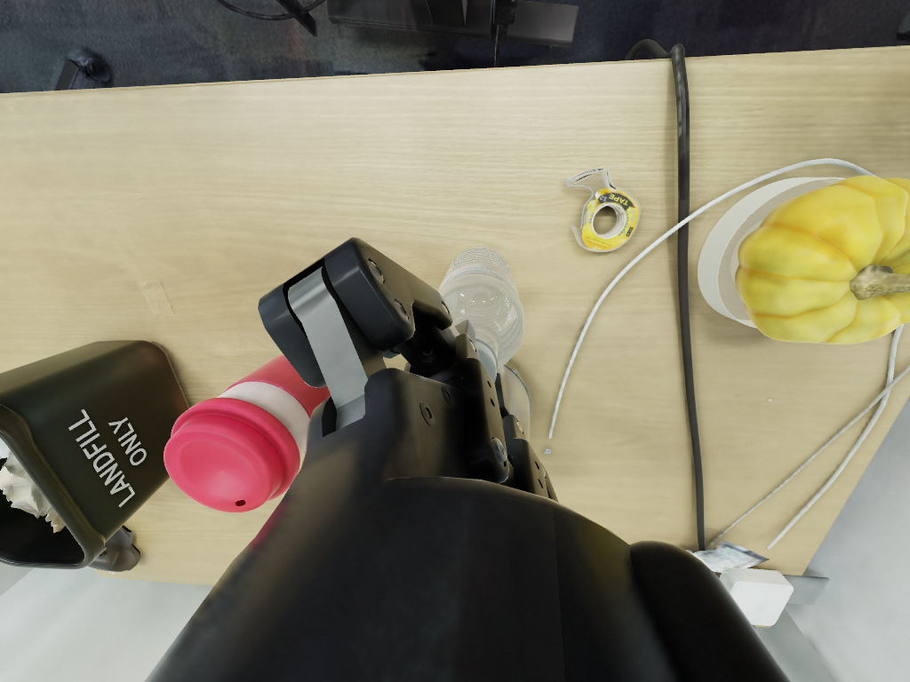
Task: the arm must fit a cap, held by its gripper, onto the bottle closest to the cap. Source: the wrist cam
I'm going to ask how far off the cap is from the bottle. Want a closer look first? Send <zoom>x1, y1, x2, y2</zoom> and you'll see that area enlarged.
<zoom>410, 310, 510, 410</zoom>
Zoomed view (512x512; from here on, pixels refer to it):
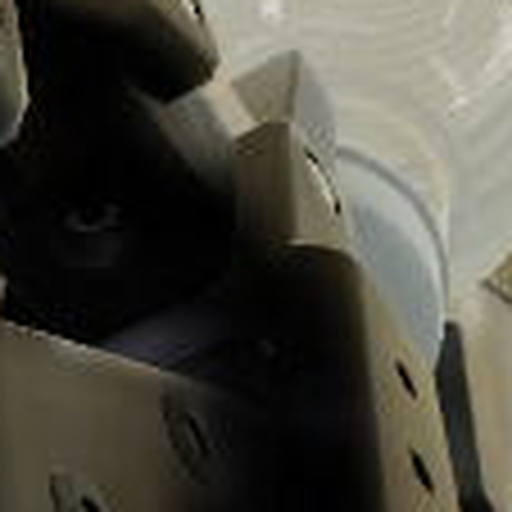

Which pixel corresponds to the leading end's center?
(299, 279)

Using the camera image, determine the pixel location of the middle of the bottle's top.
(326, 215)

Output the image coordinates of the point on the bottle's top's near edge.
(336, 104)

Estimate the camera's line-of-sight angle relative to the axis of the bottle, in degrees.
25°

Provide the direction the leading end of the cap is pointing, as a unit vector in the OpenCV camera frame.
[0.06, -0.32, 0.95]

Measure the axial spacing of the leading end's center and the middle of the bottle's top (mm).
15.1 mm

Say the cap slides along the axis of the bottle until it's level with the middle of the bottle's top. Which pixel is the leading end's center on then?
(305, 214)

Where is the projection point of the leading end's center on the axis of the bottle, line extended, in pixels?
(321, 281)

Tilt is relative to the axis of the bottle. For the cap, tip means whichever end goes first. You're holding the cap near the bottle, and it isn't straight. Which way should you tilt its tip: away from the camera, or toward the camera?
toward
